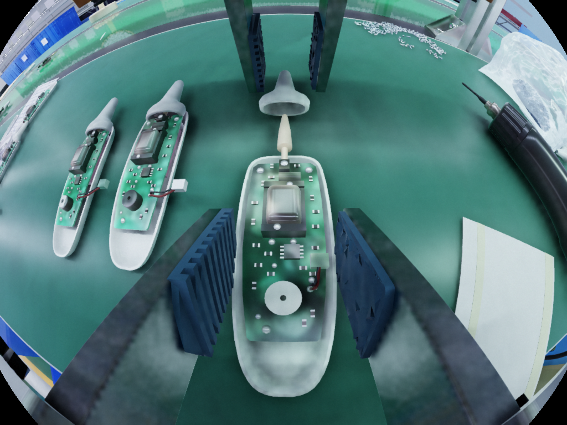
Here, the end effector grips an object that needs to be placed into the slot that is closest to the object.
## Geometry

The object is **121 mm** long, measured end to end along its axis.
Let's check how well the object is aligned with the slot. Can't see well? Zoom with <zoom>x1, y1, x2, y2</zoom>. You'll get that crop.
<zoom>220, 80, 320, 180</zoom>
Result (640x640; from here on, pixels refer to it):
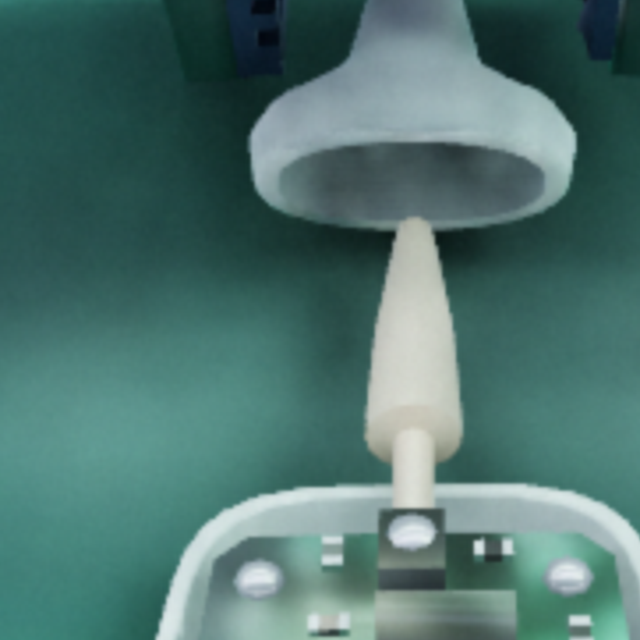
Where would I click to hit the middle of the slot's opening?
[411, 181]
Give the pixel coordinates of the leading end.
[414, 230]
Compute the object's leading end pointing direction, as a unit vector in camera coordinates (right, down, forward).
[0.01, -0.88, 0.48]
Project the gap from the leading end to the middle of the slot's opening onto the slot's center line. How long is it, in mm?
3.5 mm
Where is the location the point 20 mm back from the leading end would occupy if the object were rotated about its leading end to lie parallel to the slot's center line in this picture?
[411, 420]
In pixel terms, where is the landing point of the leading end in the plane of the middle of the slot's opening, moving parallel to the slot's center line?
[415, 201]
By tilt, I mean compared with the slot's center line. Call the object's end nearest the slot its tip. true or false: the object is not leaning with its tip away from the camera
false
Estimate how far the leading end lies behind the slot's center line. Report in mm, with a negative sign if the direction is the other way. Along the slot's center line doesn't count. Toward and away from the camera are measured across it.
2.3
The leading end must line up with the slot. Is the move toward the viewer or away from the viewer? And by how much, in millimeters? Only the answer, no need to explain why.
2.3 mm toward
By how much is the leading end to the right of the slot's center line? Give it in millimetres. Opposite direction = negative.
0.3
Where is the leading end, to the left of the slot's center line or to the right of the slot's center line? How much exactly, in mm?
0.3 mm right
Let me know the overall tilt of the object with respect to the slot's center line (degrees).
8.5
